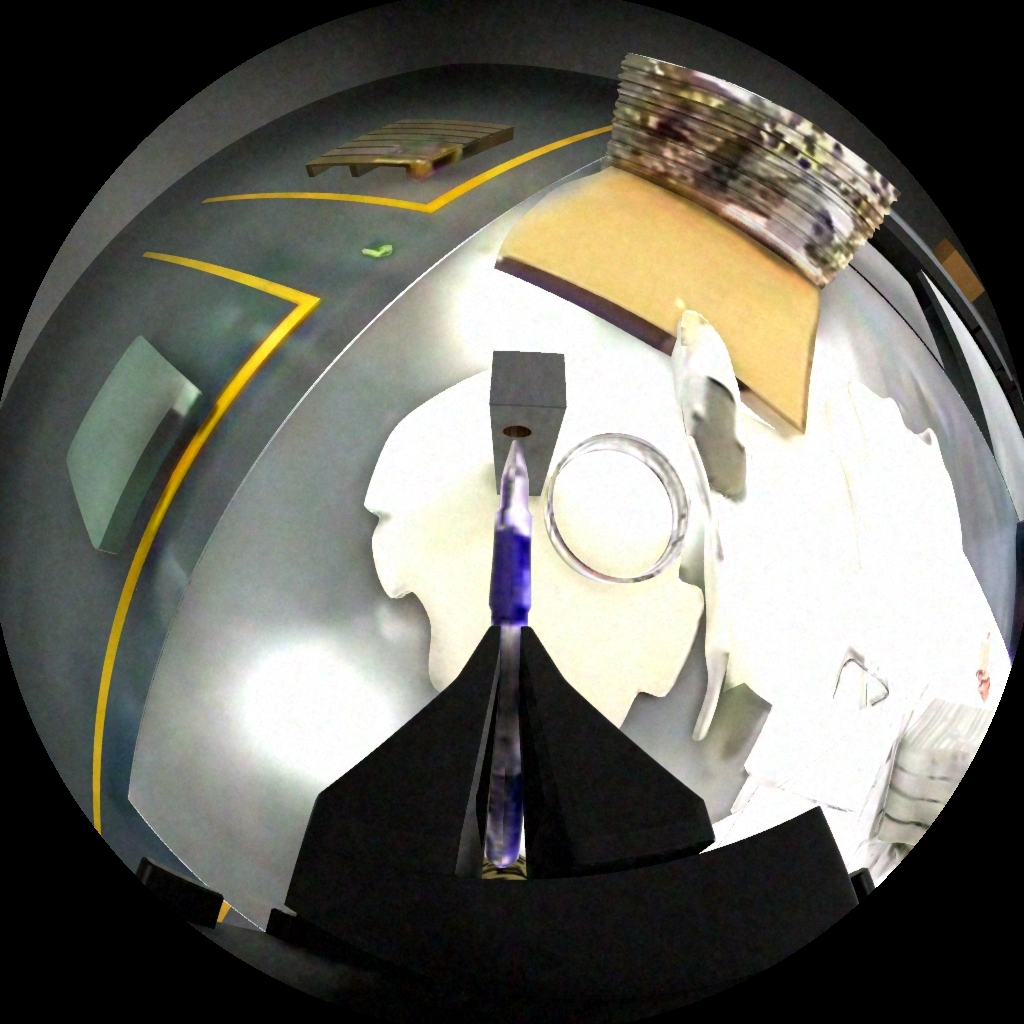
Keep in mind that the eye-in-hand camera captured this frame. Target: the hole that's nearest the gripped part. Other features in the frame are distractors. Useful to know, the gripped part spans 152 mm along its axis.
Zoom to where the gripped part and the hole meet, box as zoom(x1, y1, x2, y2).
zoom(420, 390, 570, 540)
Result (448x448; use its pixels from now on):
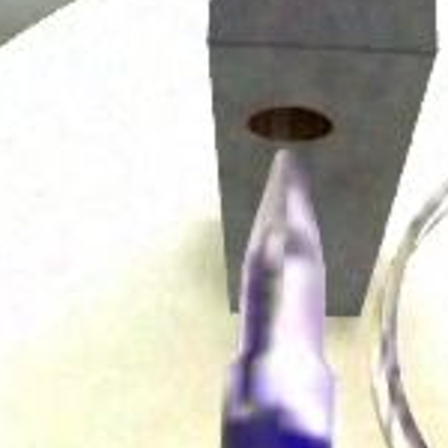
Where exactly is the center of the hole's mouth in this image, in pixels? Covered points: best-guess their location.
(290, 125)
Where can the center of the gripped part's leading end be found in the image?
(288, 154)
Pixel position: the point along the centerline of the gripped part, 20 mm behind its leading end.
(282, 320)
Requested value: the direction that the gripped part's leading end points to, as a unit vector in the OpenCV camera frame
[0.03, -0.97, 0.25]
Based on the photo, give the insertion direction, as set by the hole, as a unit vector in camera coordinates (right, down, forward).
[0.03, -0.97, 0.25]
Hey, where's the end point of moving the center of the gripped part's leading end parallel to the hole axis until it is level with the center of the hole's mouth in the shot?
(289, 113)
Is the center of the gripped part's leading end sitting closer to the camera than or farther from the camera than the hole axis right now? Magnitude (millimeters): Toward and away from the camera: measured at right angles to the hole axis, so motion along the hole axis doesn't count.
3.2 mm closer
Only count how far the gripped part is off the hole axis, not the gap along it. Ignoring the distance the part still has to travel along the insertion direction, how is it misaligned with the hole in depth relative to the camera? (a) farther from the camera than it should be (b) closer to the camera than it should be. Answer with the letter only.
b
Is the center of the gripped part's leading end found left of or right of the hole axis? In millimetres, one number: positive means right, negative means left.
-0.1
